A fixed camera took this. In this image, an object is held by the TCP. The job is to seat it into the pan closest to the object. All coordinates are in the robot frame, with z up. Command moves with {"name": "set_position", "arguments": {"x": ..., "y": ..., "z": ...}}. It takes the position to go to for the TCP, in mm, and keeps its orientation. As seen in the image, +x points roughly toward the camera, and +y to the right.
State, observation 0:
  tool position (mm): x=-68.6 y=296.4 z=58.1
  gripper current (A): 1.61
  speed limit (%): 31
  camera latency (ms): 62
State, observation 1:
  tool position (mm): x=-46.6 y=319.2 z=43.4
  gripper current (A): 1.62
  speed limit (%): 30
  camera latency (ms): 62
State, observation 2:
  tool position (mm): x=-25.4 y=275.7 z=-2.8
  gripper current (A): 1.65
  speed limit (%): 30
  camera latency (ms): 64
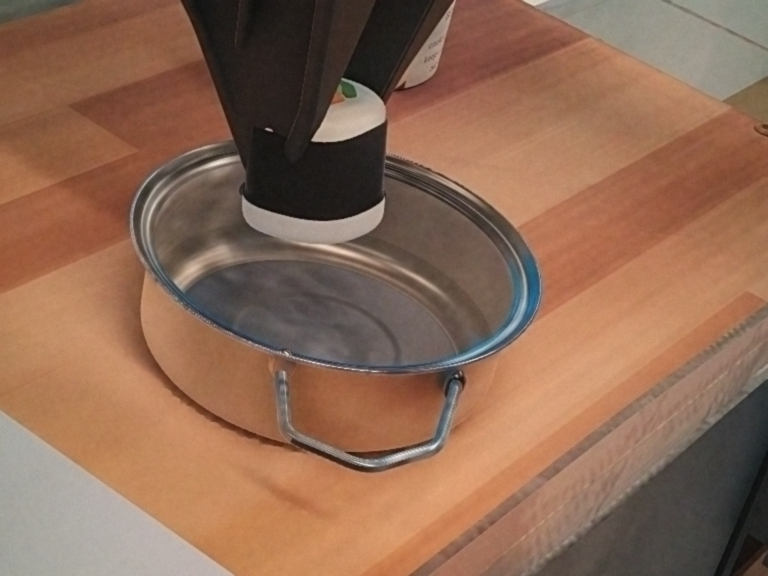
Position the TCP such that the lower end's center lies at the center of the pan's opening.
{"name": "set_position", "arguments": {"x": -19.4, "y": 282.2, "z": -5.8}}
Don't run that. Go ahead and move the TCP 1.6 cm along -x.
{"name": "set_position", "arguments": {"x": -41.4, "y": 275.7, "z": -2.8}}
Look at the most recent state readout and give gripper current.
1.65 A
